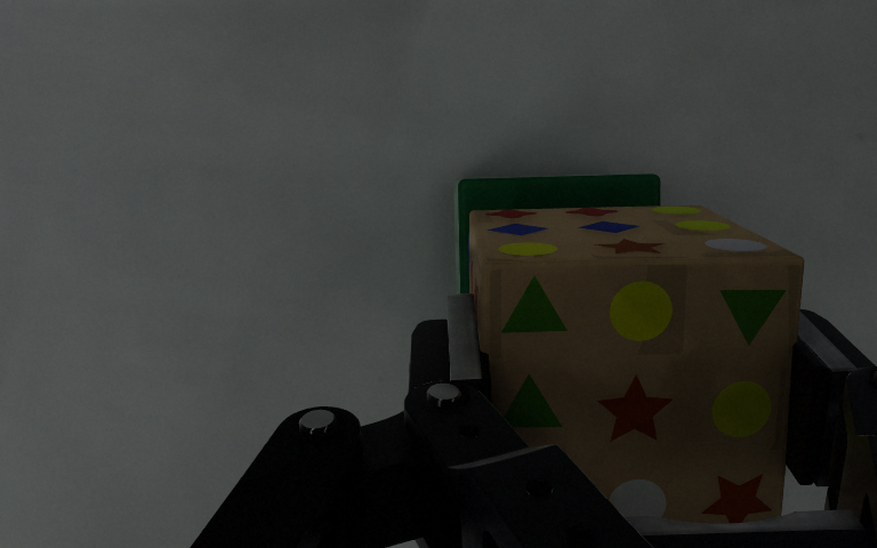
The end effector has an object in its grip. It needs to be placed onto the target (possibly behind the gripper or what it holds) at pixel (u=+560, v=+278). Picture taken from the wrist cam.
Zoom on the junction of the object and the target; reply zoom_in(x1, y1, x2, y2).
zoom_in(320, 40, 740, 460)
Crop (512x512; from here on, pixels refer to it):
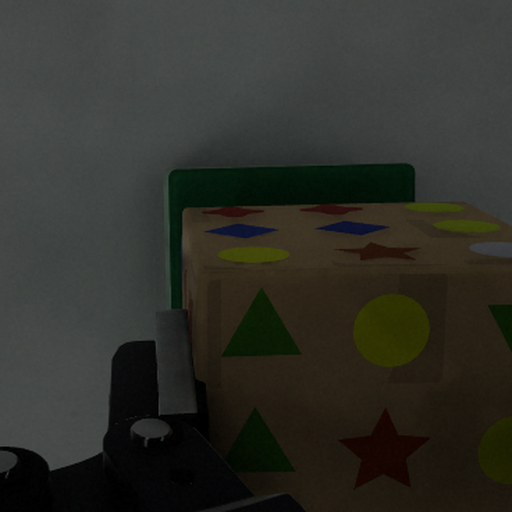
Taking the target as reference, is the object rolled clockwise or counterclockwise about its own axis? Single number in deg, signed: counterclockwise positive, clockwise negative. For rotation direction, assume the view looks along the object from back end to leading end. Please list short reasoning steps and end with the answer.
Across its leading end, its midline runs from [182, 341] to [456, 337]
Matched to the target, that would run from [182, 343] to [456, 336]
So it's rolled about 1° clockwise
Answer: -1
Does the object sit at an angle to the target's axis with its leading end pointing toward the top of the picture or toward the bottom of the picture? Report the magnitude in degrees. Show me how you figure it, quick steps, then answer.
Leading end at [319, 339]
50 mm back along its center line: [380, 441]
If it were straight, that would be at [382, 401]
The difference has a component of 41.1 px toward the bottom of the picture
At about 6.75 px/mm, that's 41.1 / 6.75 = 6.1 mm
Its back end leans asin(6.1 / 50) = 7° that way, so its leading end points toward the top of the picture
Answer: up, 7 degrees
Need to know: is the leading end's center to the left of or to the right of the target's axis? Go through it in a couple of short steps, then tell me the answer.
Leading end at [319, 339], target at [293, 290]
Gap along the axis ≈ 9.4 mm
Pushed straight on, it lands at [311, 331]
Its miss has a component of 18.1 px right
Scale that way ≈ 4.91 px/mm
Offset = 18.1 / 4.91 = 3.7 mm
Answer: right
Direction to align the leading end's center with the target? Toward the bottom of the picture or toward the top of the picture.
up
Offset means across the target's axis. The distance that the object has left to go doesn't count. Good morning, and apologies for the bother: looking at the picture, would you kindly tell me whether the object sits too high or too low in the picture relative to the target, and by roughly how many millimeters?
Too low, by 8.5 mm
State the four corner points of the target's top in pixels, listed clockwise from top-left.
[168, 169], [417, 163], [415, 407], [173, 413]
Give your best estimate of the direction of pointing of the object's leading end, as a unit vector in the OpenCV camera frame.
[0.00, -0.24, 0.97]
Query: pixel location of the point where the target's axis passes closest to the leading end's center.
[301, 296]
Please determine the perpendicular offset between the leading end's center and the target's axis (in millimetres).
9.3 mm
